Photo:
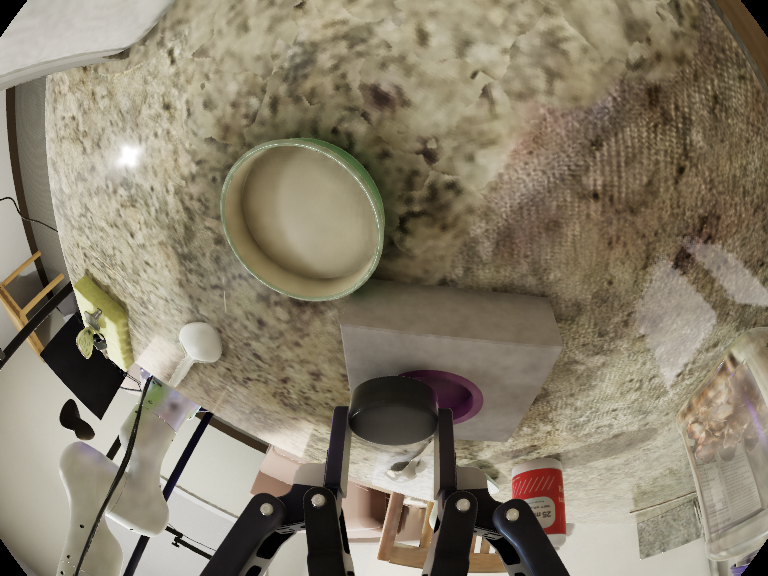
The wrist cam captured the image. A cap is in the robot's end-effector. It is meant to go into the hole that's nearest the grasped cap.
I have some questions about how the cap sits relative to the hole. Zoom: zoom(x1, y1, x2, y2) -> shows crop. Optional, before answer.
zoom(300, 290, 530, 520)
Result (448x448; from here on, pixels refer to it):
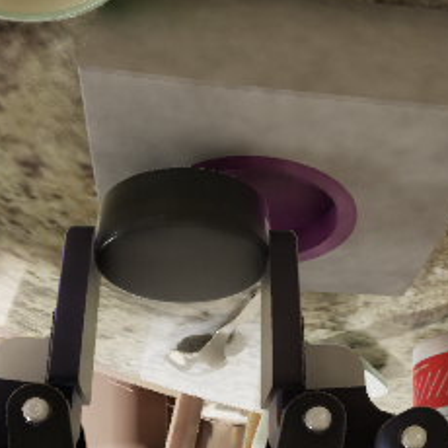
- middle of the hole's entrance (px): (256, 217)
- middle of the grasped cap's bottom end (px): (183, 216)
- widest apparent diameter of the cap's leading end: 169 px
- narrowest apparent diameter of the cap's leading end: 91 px
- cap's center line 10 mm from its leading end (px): (182, 252)
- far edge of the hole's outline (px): (247, 256)
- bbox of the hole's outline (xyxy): [176, 168, 338, 257]
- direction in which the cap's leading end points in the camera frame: [0.04, -0.59, 0.81]
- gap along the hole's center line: 8.1 mm
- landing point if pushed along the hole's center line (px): (189, 189)
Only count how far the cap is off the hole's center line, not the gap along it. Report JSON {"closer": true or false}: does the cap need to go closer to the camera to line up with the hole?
{"closer": false}
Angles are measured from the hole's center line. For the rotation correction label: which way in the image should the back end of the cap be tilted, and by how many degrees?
Left, 8°
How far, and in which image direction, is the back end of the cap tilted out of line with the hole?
8° to the right
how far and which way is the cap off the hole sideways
17.7 mm left
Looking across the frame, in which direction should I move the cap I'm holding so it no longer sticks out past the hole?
To the right.
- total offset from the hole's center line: 19.6 mm
